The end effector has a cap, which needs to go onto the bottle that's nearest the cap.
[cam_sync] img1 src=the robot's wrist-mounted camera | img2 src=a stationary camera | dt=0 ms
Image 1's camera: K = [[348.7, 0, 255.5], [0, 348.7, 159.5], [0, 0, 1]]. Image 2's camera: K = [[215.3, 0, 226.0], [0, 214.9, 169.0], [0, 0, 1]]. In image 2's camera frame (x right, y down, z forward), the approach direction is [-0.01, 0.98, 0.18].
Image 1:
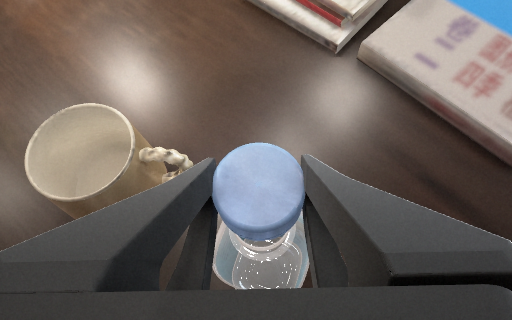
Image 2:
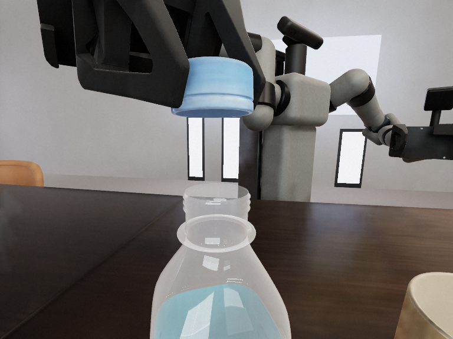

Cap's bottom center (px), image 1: (260, 198)
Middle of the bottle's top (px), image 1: (260, 217)
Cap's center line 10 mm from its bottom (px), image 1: (258, 189)
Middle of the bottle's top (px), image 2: (216, 192)
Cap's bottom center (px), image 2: (212, 114)
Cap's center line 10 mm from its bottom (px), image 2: (212, 86)
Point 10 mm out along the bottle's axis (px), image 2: (216, 167)
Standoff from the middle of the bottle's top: 30 mm
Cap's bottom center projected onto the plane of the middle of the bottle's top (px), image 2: (212, 191)
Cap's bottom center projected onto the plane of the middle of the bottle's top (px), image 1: (262, 221)

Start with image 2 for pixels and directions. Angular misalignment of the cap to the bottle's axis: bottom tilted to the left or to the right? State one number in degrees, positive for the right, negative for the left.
+2

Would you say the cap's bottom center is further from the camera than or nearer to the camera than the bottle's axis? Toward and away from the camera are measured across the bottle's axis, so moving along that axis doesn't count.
Further

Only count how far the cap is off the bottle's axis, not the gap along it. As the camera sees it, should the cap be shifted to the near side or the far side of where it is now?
the near side

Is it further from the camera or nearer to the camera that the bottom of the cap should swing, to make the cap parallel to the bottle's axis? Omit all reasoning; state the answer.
Further

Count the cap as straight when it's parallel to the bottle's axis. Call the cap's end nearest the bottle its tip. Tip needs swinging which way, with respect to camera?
Away from the camera.

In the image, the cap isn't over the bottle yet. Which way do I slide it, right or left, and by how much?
Right, 2 mm

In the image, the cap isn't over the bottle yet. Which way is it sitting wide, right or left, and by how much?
Left, 2 mm

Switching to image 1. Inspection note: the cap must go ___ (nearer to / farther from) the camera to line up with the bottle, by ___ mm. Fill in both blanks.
Farther from, 2 mm
